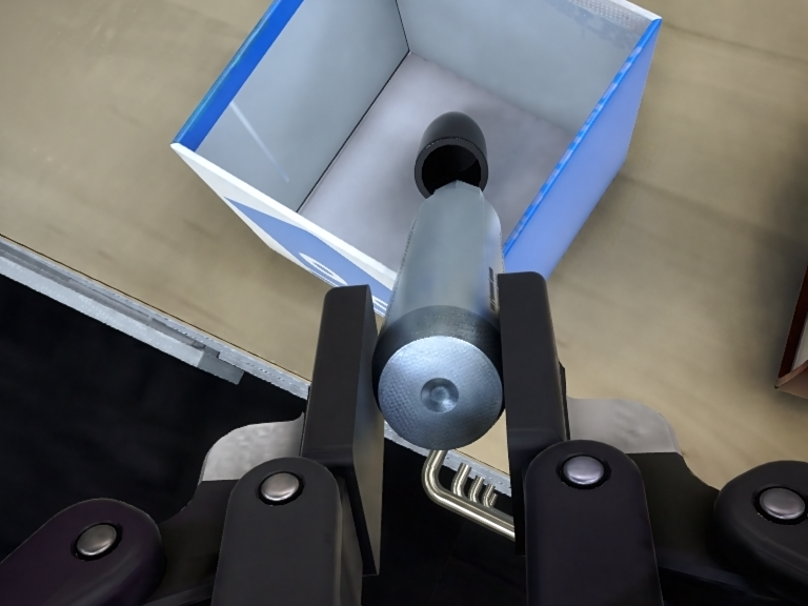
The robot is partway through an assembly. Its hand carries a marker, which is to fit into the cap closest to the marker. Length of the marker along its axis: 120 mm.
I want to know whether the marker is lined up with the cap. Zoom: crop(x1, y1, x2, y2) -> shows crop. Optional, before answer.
crop(340, 110, 570, 340)
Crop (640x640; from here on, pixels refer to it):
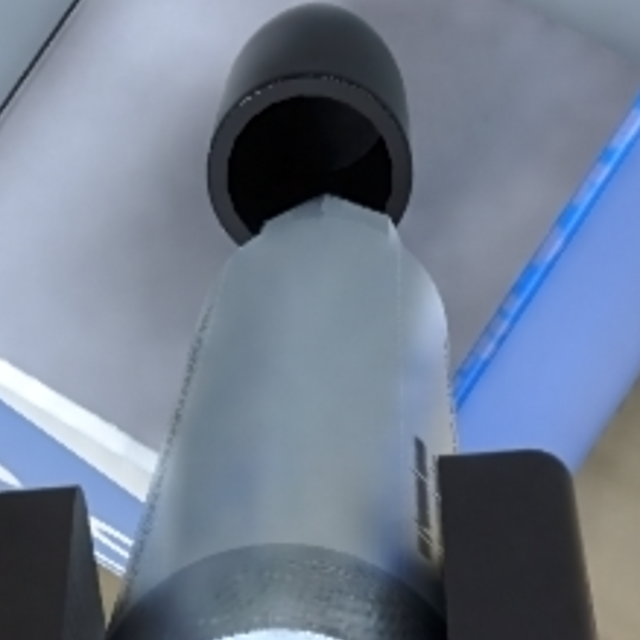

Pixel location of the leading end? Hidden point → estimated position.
(329, 280)

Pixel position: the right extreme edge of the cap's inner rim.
(393, 181)

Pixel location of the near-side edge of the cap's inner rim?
(314, 94)

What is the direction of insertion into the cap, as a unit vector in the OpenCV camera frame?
[0.07, -0.42, 0.91]

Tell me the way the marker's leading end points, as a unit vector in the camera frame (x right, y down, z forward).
[0.08, -0.32, 0.94]

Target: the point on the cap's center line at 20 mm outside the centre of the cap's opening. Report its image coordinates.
(304, 235)

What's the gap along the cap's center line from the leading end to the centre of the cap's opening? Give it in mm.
35.3 mm

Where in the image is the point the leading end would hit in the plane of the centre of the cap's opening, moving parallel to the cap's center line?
(335, 172)

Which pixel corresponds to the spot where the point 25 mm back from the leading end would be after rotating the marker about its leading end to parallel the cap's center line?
(325, 377)

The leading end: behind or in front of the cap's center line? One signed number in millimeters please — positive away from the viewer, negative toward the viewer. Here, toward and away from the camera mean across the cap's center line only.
-0.7

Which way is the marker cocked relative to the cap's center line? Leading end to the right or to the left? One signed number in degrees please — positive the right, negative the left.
1

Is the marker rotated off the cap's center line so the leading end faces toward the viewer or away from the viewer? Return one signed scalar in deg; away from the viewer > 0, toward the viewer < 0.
6
